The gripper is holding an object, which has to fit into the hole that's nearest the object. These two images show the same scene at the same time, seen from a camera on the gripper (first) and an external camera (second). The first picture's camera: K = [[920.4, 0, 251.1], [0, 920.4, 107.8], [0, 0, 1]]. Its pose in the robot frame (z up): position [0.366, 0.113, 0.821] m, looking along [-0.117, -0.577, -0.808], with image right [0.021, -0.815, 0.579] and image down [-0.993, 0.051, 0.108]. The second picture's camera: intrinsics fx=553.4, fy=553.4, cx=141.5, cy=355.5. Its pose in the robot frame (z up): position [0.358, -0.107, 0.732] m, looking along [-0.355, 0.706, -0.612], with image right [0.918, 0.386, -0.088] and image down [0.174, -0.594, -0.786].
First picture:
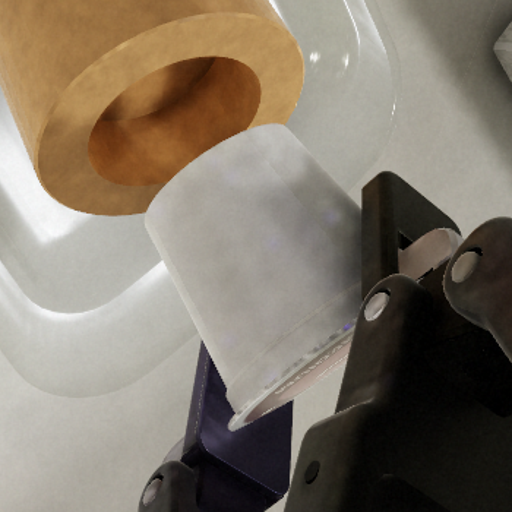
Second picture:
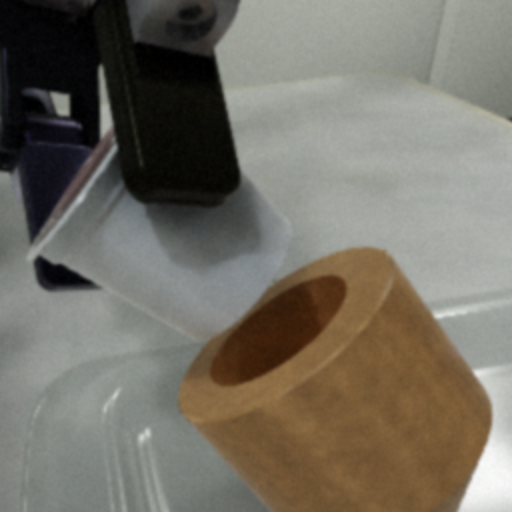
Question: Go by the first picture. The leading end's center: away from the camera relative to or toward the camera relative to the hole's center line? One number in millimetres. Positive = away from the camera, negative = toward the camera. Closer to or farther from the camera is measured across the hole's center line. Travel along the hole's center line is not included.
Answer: -0.2
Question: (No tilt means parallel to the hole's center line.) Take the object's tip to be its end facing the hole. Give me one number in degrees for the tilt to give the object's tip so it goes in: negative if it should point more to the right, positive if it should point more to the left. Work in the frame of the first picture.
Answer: -6°
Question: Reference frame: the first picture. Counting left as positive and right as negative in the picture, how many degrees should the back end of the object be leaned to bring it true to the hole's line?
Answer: 6°
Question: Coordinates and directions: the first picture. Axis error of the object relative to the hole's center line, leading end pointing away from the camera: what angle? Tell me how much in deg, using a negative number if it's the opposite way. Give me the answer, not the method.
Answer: -12
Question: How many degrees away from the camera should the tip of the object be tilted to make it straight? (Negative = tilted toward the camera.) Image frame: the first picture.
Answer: 12°
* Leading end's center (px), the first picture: [217, 178]
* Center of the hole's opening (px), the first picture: [177, 124]
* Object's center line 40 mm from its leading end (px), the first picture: [328, 338]
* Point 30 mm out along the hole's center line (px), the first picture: [235, 231]
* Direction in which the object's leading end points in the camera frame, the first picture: [-0.55, -0.76, 0.35]
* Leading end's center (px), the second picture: [236, 279]
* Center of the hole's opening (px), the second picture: [273, 329]
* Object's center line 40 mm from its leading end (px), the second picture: [104, 174]
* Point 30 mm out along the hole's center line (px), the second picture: [200, 238]
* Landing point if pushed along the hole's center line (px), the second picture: [277, 330]
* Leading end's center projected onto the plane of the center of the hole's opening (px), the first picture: [185, 119]
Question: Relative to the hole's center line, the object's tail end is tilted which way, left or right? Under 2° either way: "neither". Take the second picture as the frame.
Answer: Left
